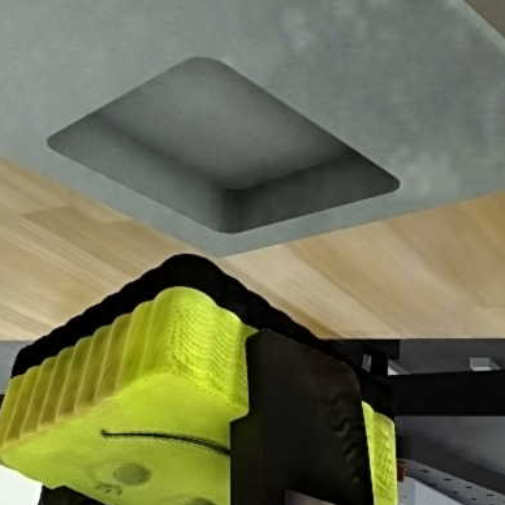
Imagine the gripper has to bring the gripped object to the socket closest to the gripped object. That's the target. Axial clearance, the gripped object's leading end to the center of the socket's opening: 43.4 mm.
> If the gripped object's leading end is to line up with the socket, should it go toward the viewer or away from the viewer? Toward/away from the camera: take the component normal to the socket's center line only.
Away
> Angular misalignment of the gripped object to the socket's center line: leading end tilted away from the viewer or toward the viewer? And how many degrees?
Away, 19°
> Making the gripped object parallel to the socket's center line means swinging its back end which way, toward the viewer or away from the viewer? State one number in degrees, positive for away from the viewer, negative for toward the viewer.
19
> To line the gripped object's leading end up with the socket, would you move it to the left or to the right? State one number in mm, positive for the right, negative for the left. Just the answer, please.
-3.8
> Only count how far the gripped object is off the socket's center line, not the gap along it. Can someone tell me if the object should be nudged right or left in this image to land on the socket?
It should be nudged left.
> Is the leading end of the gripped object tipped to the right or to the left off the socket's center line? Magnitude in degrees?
Left, 1°
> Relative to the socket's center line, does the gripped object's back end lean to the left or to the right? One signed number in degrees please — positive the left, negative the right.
-1
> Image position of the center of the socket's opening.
(216, 163)
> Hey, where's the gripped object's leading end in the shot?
(199, 373)
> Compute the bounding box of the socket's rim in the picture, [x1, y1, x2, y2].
[37, 49, 411, 236]
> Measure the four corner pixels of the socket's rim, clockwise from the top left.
(37, 142), (203, 49), (411, 186), (225, 236)
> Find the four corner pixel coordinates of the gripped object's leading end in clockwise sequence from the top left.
(8, 354), (189, 242), (406, 394), (206, 462)
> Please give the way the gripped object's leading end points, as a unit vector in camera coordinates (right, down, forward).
[0.16, -0.74, 0.65]
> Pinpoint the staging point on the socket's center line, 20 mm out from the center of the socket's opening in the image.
(200, 254)
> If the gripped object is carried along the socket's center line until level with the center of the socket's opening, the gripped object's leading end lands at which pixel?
(236, 162)
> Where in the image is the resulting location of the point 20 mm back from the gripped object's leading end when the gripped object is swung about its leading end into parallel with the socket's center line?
(179, 488)
